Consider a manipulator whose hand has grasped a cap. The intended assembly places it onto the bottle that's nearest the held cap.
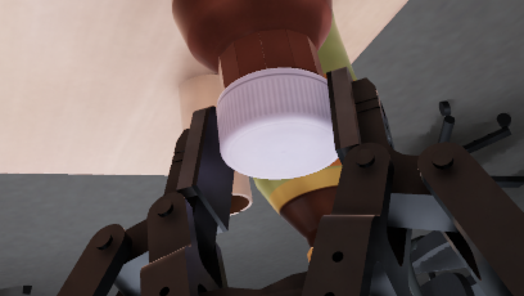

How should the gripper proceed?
Tilt the cap's back end 6° to the right and 5° away from the viewer, pivoting on its leading end. Then guide it straight on.
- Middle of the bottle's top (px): (275, 96)
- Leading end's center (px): (277, 102)
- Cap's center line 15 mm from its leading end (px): (281, 141)
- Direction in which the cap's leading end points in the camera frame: [-0.06, -0.75, 0.65]
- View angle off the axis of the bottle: 60°
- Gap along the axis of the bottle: 2.5 mm
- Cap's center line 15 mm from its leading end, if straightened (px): (286, 142)
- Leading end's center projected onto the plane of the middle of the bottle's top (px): (275, 96)
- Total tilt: 7°
